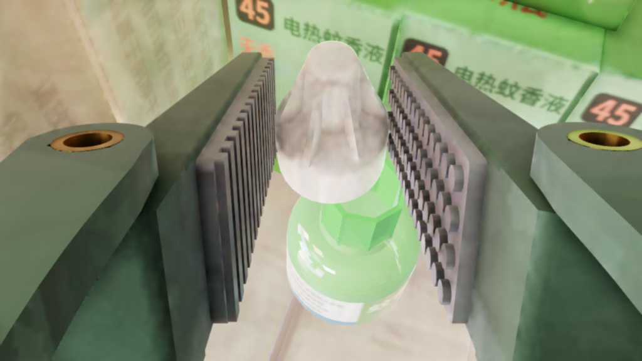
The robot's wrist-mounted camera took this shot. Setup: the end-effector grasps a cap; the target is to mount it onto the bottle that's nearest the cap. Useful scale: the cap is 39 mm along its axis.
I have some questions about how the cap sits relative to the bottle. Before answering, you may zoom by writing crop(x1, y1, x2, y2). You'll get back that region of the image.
crop(210, 0, 540, 330)
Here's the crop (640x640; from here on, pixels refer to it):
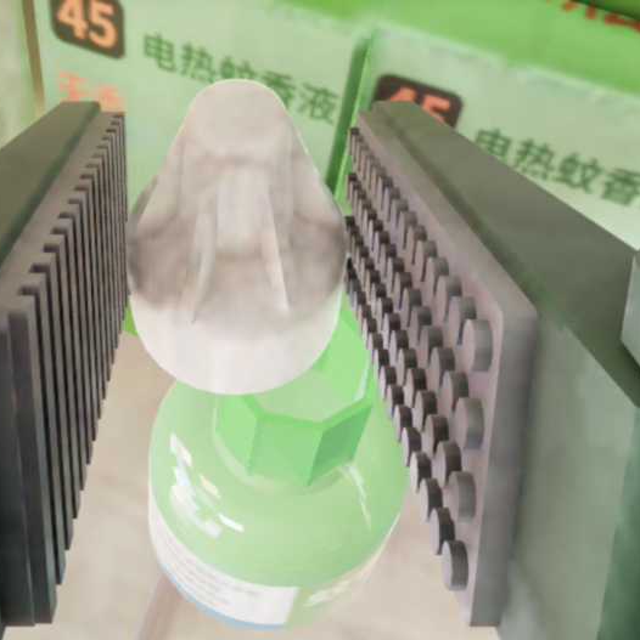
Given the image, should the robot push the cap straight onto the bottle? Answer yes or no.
No. Tilt the cap's top 2° to the right and 9° further from the camera, pivoting on its lower end. Shift the cap 10.1 mm to the right and 4.3 mm nearer to the camera. Then push it straight on.
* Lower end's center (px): [235, 298]
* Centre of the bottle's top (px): [303, 361]
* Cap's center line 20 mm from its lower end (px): [236, 219]
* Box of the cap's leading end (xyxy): [132, 210, 339, 394]
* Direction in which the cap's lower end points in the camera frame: [0.01, 0.40, 0.92]
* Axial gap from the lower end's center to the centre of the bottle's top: 5.3 mm
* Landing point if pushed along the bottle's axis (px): [232, 321]
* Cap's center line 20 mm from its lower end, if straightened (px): [247, 197]
